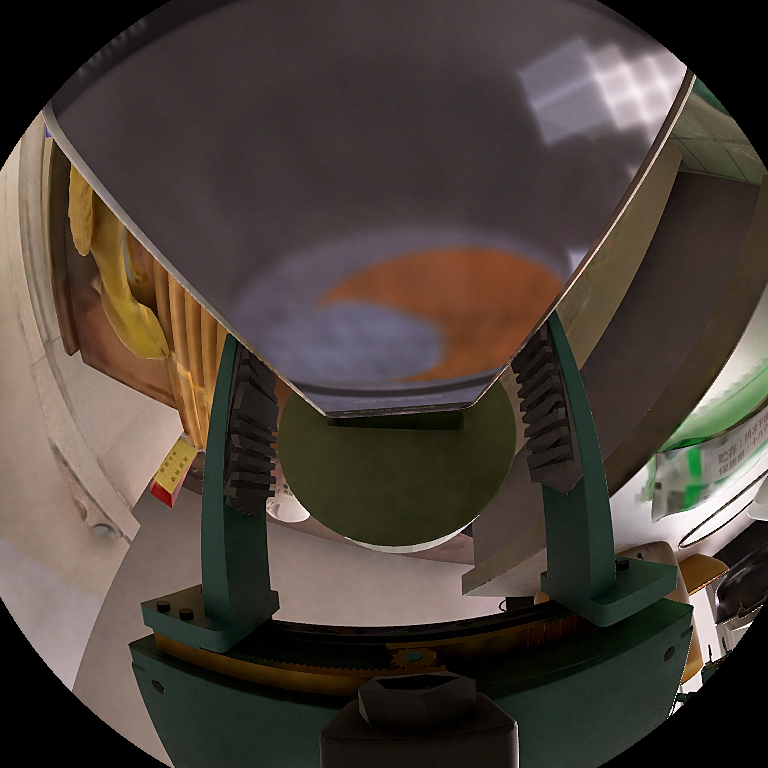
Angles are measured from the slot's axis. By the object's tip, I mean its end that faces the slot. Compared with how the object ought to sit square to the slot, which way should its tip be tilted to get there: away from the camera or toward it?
Toward it

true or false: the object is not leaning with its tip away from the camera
false

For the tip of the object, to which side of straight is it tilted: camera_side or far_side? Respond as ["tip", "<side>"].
["tip", "far_side"]

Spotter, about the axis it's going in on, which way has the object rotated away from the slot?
Counterclockwise

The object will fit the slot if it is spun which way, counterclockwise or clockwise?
clockwise

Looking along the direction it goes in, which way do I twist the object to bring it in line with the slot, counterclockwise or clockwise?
Twist it 7° clockwise.

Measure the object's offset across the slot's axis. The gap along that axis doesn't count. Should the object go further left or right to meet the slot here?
left
